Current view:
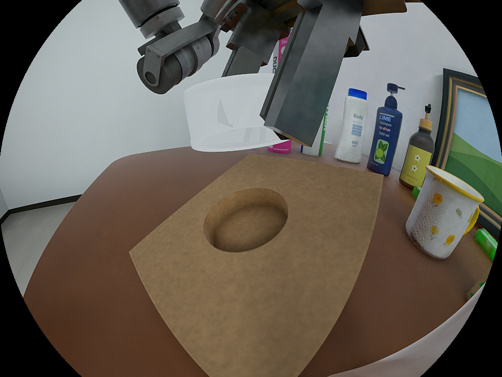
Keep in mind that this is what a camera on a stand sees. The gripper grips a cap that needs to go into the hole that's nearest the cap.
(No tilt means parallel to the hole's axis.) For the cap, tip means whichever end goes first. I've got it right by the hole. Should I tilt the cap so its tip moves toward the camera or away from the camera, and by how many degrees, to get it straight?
Tip away from the camera, 4°

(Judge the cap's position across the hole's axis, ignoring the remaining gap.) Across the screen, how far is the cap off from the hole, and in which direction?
10.9 mm to the right

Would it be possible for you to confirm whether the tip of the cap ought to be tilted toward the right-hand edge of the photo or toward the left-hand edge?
It ought to be tilted toward the right-hand edge.

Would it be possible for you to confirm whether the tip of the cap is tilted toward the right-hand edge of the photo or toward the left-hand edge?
It is tilted toward the left-hand edge.

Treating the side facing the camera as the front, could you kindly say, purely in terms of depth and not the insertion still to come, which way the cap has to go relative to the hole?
Toward the front

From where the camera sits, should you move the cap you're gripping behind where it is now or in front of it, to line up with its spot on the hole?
In front

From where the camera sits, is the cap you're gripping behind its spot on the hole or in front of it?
Behind
